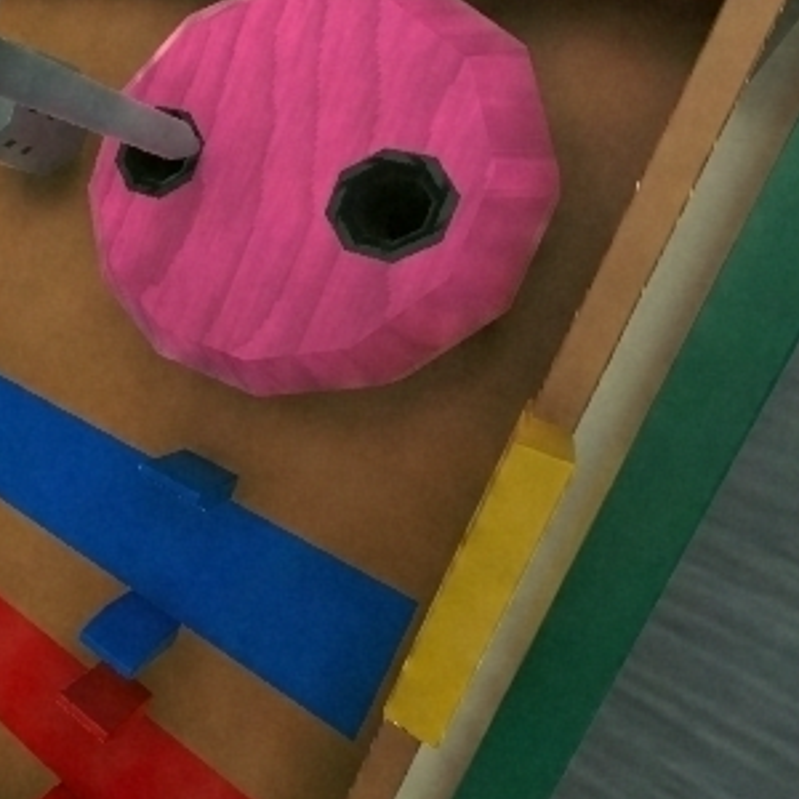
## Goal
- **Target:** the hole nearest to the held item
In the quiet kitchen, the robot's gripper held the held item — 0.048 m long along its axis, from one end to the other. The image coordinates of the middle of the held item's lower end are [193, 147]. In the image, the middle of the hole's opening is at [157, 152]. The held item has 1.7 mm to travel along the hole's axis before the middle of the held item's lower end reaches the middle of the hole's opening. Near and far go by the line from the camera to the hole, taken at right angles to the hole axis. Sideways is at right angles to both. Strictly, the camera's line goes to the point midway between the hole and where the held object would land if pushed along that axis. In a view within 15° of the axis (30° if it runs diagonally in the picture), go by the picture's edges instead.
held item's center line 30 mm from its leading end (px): [10, 72]
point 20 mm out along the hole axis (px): [63, 111]
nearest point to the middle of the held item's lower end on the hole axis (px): [151, 149]
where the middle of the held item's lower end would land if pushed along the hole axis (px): [199, 150]

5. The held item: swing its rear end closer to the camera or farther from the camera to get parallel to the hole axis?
closer

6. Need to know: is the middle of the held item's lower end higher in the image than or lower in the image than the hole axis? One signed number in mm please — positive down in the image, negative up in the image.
-2.0

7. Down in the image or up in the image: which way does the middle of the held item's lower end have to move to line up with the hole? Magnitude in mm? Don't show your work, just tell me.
down, 2.0 mm

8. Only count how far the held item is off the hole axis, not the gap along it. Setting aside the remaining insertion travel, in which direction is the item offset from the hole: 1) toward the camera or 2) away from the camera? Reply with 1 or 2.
1

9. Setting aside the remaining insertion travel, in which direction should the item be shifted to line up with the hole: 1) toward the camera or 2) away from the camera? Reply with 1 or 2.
2
